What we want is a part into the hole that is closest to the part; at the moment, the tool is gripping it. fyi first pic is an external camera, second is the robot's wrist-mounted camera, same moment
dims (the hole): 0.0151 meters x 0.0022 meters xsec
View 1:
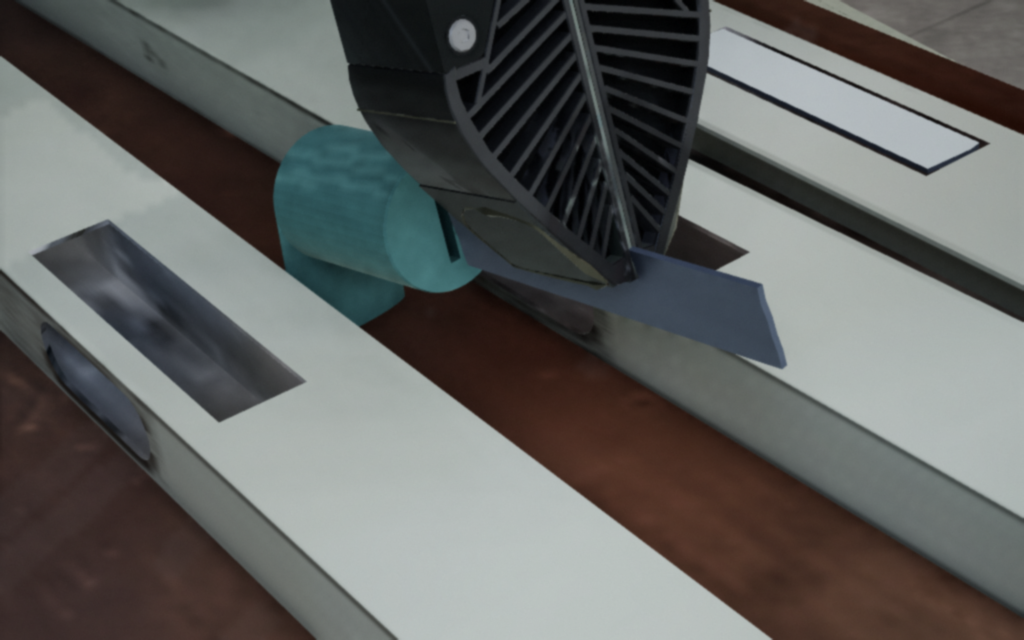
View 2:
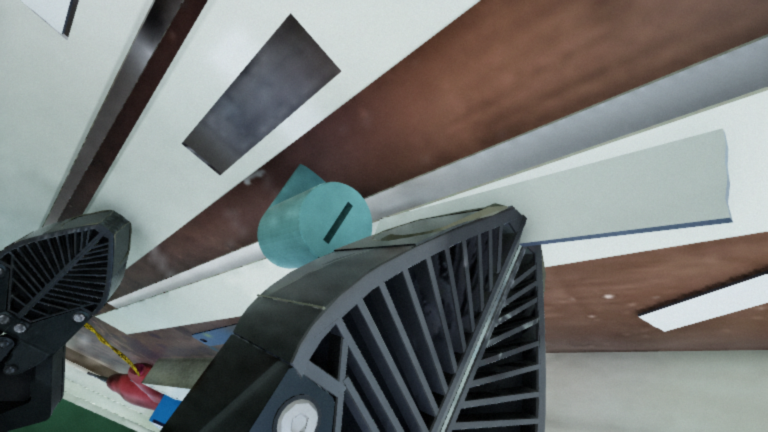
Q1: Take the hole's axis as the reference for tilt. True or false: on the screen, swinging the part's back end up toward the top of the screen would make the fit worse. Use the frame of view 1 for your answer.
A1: False
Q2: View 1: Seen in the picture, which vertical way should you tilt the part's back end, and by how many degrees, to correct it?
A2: Up, 1.7°
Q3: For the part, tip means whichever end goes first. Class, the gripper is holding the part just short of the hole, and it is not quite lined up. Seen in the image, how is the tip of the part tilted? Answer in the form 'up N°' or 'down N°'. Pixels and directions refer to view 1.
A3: up 1.7°
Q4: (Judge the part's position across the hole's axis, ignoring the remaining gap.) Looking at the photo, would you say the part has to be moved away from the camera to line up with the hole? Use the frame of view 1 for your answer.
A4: Yes
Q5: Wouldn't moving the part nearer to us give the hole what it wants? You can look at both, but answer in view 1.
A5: No
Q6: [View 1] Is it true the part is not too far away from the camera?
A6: Yes
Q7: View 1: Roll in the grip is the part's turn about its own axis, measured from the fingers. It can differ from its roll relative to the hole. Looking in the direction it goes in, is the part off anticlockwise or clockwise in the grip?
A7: anticlockwise
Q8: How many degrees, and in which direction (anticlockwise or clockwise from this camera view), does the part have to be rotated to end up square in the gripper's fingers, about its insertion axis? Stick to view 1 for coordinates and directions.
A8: 9.2°, clockwise
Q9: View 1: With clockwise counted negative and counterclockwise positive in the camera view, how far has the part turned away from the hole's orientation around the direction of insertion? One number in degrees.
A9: +8.0°
